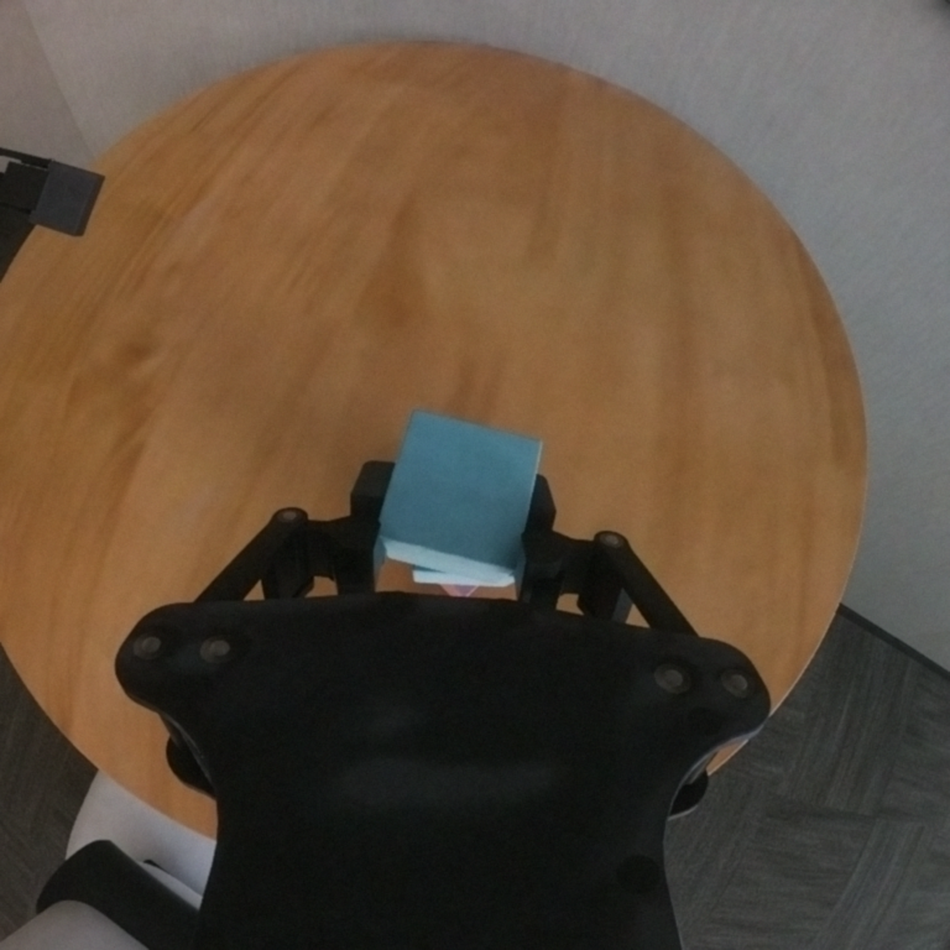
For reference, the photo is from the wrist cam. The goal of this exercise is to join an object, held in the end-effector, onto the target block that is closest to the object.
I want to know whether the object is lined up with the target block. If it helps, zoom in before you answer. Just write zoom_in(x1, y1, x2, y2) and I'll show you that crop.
zoom_in(300, 350, 590, 640)
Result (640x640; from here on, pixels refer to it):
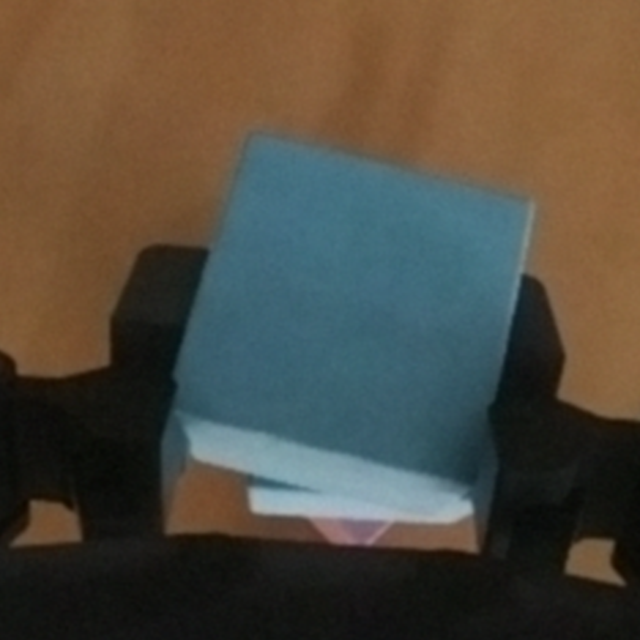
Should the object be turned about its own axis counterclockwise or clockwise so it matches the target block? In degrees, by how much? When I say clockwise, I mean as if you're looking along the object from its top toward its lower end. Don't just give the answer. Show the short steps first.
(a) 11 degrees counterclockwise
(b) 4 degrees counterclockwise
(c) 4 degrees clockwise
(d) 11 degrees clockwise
Across its lower end, its midline runs from (224,341) to (462,401)
Matched to the target block, that would run from (220,364) to (465,378)
So it's rolled about 11° clockwise
=> a
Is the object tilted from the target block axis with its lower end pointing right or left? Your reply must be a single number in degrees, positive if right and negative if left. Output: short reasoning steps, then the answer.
Lower end at (343,372)
30 mm back along its center line: (356,300)
If it were straight, that would be at (366,302)
The difference has a component of 10.1 px left
At about 10.43 px/mm, that's 10.1 / 10.43 = 1.0 mm
Its top leans asin(1.0 / 30) = 2° that way, so its lower end points right
=> 2
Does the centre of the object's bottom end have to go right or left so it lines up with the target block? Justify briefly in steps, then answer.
Lower end at (343,372), target block at (377,376)
Gap along the axis ≈ 1.7 mm
Pushed straight on, it lands at (342,375)
Its miss has a component of 34.7 px left
Scale that way ≈ 8.05 px/mm
Offset = 34.7 / 8.05 = 4.3 mm
=> Right
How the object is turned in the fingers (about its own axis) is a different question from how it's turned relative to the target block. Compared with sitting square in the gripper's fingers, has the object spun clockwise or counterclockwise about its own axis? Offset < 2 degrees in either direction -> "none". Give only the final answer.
Clockwise
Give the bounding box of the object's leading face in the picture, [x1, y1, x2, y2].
[191, 231, 487, 520]
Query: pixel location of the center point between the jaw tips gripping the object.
(333,349)
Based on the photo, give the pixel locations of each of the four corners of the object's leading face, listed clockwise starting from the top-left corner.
(257,231), (487,288), (435,520), (191,458)
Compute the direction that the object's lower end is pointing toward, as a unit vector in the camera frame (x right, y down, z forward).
[-0.08, 0.31, 0.95]
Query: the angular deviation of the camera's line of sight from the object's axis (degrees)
13 degrees
